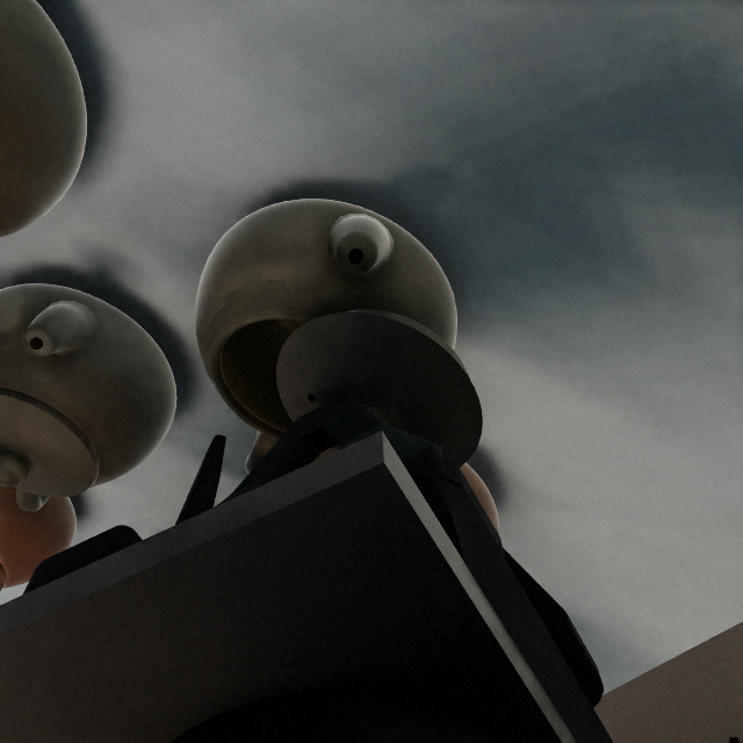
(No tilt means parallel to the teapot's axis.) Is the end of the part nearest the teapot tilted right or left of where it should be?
right
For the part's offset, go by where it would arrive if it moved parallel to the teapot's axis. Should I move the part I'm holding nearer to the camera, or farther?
I should move it farther.
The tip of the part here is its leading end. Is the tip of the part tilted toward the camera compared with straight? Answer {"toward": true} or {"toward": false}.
{"toward": false}
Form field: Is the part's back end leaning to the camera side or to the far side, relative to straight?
The back end leans 2° to the camera side.
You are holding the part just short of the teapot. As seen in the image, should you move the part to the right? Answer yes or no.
No
